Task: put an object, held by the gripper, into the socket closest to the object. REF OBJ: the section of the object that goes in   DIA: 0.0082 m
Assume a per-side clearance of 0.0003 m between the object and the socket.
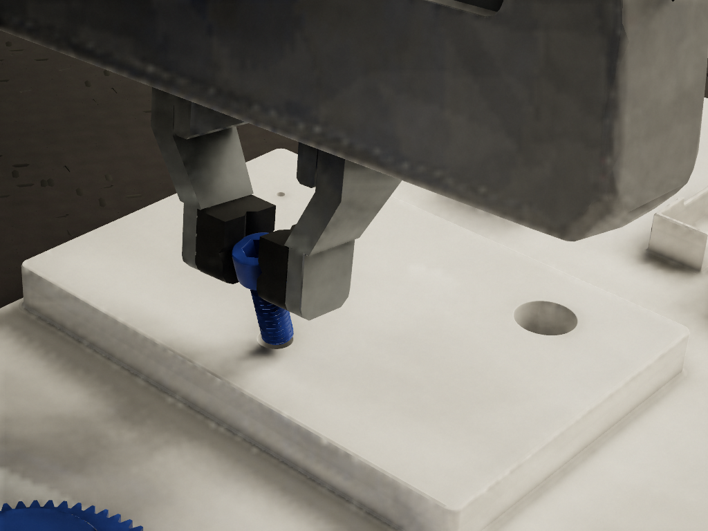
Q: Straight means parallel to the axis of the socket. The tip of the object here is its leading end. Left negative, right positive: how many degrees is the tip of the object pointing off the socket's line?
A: 11°

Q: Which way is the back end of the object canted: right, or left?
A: It's canted left.

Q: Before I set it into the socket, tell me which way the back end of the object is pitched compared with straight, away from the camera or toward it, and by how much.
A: Toward the camera by 9°

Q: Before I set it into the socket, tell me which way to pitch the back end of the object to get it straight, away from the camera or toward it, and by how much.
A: Away from the camera by 9°

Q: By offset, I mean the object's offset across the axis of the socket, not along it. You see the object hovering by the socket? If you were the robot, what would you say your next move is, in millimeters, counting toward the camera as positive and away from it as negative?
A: -3.9 mm

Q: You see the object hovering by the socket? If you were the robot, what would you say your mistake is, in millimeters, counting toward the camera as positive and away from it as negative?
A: +3.9 mm

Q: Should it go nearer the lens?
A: No

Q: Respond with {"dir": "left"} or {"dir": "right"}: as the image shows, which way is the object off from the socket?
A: {"dir": "right"}

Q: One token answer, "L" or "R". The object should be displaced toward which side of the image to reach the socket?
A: L

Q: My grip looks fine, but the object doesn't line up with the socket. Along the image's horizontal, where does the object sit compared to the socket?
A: To the right of it.
